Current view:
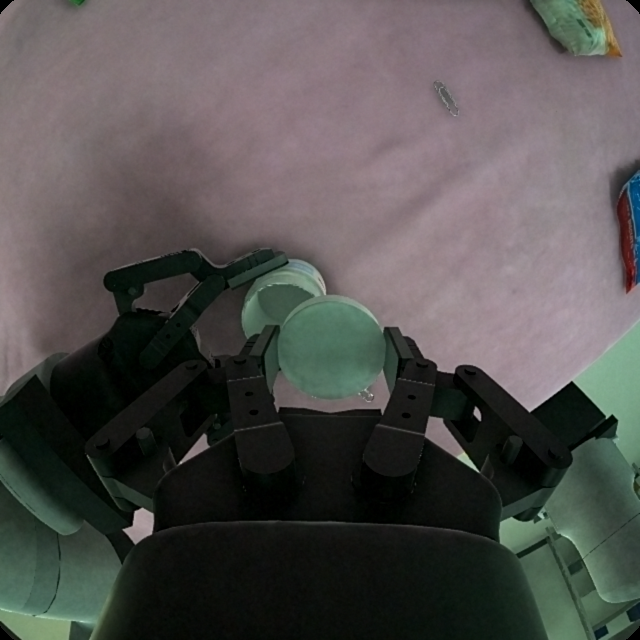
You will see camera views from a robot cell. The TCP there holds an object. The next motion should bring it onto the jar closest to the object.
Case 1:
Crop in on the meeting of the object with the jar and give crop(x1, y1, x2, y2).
crop(200, 190, 490, 480)
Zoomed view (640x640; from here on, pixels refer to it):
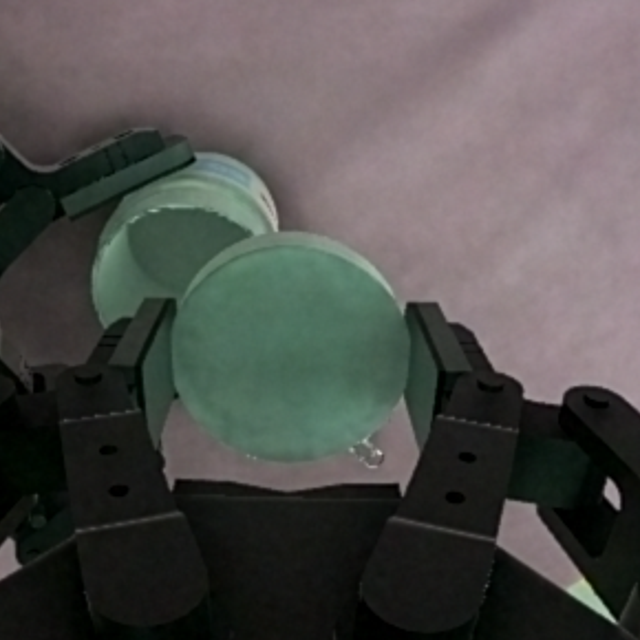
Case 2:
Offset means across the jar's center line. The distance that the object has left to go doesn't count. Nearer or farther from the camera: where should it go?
nearer
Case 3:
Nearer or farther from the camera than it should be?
farther
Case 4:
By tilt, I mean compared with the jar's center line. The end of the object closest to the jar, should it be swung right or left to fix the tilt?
It should be swung left.
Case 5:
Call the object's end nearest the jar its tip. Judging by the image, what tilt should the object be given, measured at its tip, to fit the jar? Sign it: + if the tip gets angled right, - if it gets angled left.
-4°
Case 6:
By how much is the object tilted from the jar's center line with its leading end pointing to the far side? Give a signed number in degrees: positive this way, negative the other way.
+4
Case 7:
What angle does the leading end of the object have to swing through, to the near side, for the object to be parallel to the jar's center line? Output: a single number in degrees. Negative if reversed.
+4
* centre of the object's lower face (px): (289, 339)
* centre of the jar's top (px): (181, 290)
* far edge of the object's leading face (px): (279, 434)
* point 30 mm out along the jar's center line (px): (166, 353)
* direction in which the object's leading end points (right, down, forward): [0.05, -0.35, 0.94]
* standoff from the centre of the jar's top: 7.6 mm
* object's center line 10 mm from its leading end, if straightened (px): (291, 360)
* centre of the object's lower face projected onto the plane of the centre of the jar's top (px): (287, 324)
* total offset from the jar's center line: 27.8 mm
